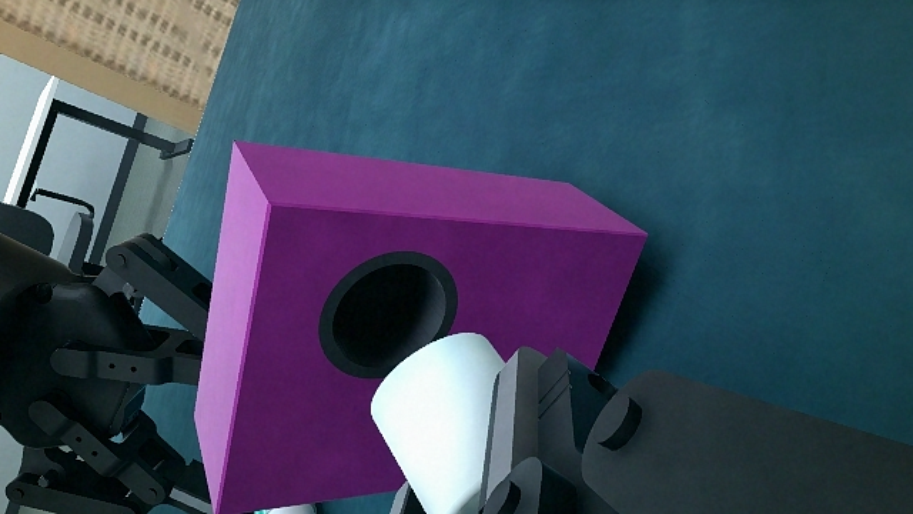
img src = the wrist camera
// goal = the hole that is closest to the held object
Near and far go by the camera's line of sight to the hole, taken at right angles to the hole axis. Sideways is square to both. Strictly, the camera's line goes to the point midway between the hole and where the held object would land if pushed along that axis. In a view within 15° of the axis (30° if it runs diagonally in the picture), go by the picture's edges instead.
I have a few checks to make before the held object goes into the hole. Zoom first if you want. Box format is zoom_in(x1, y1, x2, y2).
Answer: zoom_in(220, 144, 590, 514)
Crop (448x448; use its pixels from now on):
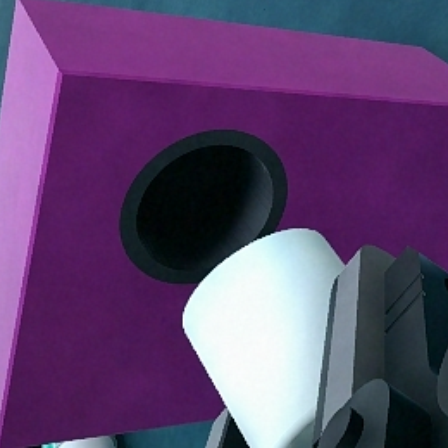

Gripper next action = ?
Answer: Tilt the held object's rear end 18.1 degrees to the near side, pivoting on its leading end. Shift the held object 0.3 cm to the far side. Then guide it straight in.
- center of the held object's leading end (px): (257, 286)
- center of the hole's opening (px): (207, 210)
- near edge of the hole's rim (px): (173, 160)
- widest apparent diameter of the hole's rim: 147 px
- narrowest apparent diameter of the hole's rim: 113 px
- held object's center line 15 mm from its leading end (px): (309, 367)
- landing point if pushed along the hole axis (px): (198, 201)
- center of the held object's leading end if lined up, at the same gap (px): (266, 295)
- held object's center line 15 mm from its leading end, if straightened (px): (301, 351)
